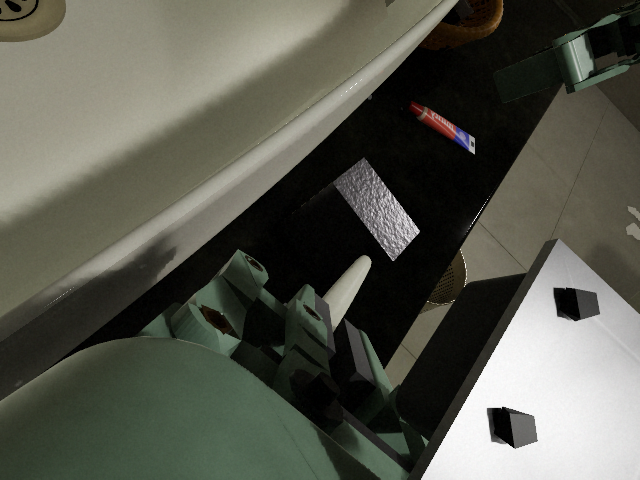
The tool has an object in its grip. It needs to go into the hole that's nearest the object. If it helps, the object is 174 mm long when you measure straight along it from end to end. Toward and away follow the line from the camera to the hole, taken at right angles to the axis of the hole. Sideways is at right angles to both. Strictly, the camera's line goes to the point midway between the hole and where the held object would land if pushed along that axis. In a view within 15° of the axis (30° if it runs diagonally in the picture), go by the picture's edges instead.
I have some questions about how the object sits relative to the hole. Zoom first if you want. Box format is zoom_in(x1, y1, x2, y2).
zoom_in(320, 210, 430, 320)
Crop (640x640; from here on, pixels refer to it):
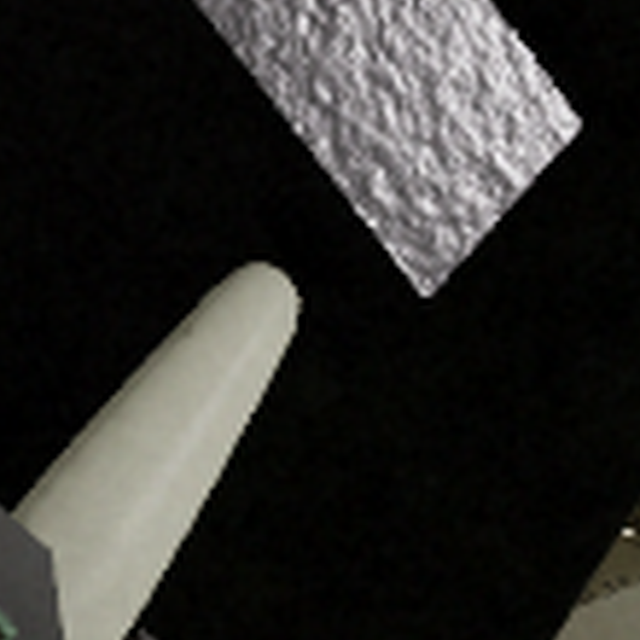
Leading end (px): (280, 276)
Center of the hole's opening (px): (298, 239)
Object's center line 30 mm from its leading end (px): (121, 499)
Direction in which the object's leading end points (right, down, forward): [0.48, -0.54, 0.69]
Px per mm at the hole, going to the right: 11.4
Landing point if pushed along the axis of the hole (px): (335, 217)

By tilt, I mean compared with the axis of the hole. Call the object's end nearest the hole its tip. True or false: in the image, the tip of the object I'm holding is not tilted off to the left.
False

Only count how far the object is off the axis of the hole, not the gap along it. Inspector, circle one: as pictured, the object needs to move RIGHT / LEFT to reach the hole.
Left

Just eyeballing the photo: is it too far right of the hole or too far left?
It's too far right.

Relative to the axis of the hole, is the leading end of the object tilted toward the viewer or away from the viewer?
Away

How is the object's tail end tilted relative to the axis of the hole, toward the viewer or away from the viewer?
Toward

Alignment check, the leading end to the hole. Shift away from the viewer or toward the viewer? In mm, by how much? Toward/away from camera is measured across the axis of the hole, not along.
Away, 5.6 mm

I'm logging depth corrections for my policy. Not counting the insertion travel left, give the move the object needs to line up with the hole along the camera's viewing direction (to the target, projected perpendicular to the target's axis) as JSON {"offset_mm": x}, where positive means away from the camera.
{"offset_mm": 5.6}
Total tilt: 9.8°
